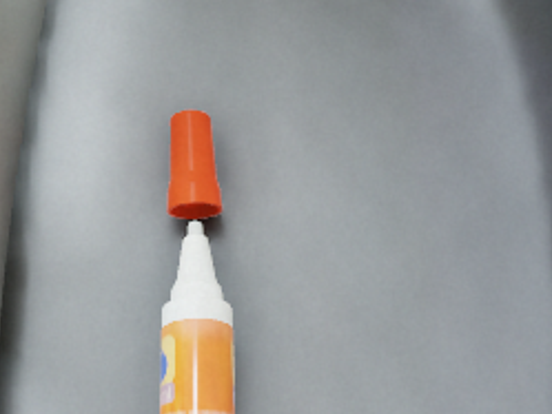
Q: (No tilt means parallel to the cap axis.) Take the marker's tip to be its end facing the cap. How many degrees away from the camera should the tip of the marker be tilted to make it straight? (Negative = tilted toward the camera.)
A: -16°
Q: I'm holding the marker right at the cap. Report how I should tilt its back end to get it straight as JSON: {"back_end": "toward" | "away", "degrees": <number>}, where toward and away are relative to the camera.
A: {"back_end": "away", "degrees": 16}
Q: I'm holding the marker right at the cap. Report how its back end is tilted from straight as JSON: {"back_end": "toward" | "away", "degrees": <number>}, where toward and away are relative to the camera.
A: {"back_end": "toward", "degrees": 16}
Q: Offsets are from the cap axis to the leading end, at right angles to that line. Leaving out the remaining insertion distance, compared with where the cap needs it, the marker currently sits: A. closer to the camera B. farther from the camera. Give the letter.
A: A
